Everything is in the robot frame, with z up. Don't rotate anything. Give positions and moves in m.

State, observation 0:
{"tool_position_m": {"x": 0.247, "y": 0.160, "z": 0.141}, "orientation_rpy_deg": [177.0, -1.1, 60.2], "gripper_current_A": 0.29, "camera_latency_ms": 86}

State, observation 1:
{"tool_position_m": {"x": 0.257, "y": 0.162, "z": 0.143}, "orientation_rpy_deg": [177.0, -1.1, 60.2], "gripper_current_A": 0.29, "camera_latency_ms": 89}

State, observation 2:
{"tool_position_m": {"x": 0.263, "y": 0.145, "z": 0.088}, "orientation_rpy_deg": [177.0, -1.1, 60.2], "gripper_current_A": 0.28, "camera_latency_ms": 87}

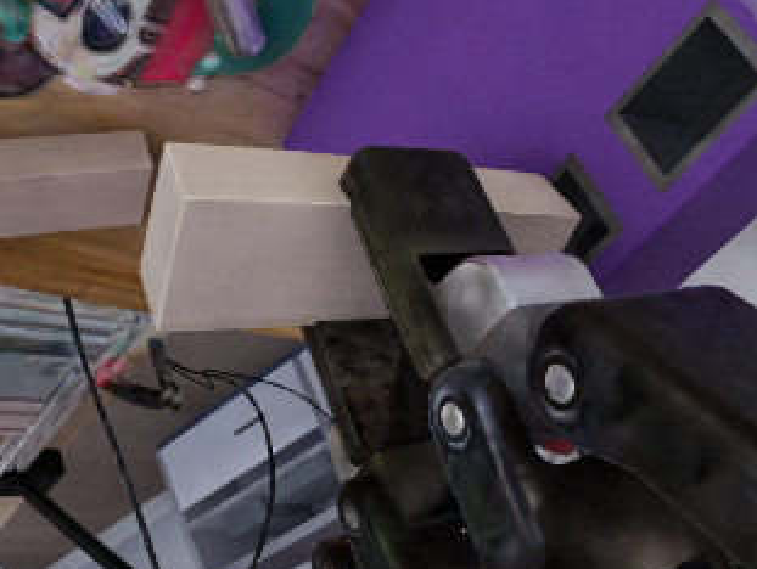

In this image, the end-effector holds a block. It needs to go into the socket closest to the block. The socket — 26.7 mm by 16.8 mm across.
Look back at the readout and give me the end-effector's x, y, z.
{"x": 0.263, "y": 0.145, "z": 0.088}
